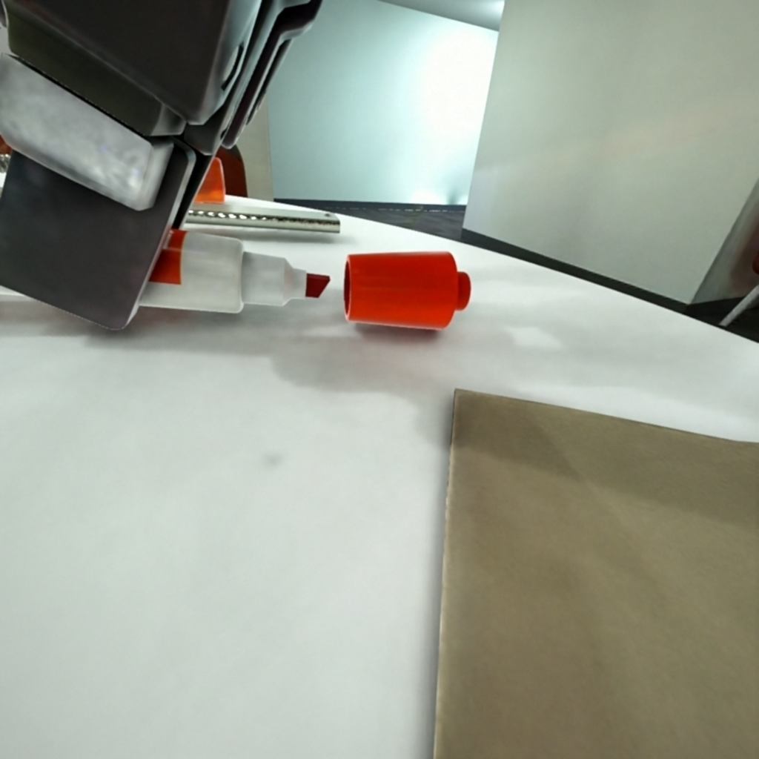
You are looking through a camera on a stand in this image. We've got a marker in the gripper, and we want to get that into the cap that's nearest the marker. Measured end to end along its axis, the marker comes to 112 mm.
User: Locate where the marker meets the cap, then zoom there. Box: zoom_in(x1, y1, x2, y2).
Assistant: zoom_in(210, 230, 420, 440)
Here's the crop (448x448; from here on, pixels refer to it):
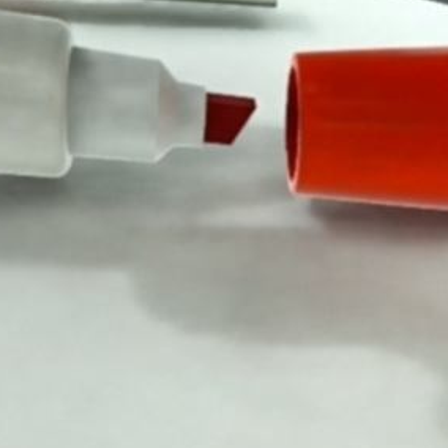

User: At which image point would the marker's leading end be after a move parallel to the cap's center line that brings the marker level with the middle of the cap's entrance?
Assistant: (284, 116)

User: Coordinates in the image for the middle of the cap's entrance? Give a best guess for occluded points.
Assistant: (292, 124)

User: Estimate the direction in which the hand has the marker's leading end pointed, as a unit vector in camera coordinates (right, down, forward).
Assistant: [0.96, 0.05, 0.27]

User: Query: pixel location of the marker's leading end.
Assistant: (254, 115)

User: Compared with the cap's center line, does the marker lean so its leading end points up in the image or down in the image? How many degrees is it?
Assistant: 5° down

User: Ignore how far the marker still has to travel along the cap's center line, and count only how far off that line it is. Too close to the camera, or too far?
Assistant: Too far.

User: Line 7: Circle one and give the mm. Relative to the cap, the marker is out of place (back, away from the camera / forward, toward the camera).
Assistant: Back, away from the camera, 7.2 mm

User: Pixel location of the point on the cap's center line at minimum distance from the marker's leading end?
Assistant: (259, 123)

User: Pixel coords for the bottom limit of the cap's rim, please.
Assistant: (291, 181)

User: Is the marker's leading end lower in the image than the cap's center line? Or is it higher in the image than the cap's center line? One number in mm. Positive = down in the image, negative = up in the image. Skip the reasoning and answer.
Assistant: -0.9

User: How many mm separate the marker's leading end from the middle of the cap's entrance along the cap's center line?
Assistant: 3.5 mm

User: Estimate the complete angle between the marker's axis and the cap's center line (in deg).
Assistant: 5
